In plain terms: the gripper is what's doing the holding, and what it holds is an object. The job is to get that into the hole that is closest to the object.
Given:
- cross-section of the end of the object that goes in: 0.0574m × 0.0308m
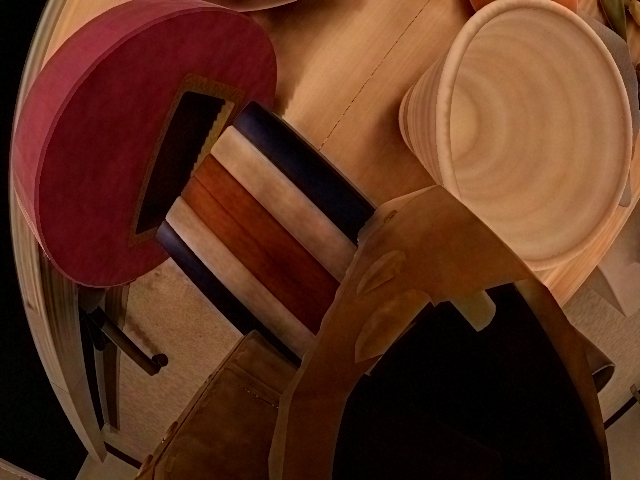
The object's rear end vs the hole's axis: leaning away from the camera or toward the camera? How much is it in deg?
2 deg away
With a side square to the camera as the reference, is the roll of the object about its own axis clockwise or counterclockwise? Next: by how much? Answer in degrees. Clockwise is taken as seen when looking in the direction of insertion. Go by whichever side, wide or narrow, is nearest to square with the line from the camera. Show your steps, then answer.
Across its leading end, its midline runs from [177, 229] to [269, 109]
Square to the camera, that would run from [162, 230] to [276, 120]
So it's rolled about 22° counterclockwise
Final answer: 22 deg counterclockwise
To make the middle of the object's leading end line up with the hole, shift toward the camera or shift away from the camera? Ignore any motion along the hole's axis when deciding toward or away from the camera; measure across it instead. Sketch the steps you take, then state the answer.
Leading end at [217, 173], hole at [182, 165]
Gap along the axis ≈ 17.8 mm
Pushed straight in, it lands at [184, 149]
Its miss has a component of 7.8 px toward the camera
Scale that way ≈ 1.38 px/mm
Offset = 7.8 / 1.38 = 5.7 mm
Final answer: away
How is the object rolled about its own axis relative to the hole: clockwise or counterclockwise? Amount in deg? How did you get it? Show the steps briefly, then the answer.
Across its leading end, its midline runs from [177, 229] to [269, 109]
Matched to the hole, that would run from [182, 227] to [265, 107]
So it's rolled about 6° clockwise
Final answer: 6 deg clockwise
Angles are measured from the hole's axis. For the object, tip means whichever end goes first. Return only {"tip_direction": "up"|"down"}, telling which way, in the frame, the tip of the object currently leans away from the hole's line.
{"tip_direction": "up"}
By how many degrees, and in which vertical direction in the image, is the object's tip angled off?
10° up
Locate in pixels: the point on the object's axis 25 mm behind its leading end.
[264, 222]
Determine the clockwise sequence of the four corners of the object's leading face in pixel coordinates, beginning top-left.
[249, 97], [284, 119], [199, 223], [151, 236]
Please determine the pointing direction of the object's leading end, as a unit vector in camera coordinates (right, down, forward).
[-0.70, -0.71, -0.01]
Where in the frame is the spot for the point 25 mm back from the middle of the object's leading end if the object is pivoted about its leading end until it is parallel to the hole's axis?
[272, 212]
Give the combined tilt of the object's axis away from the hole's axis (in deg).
10
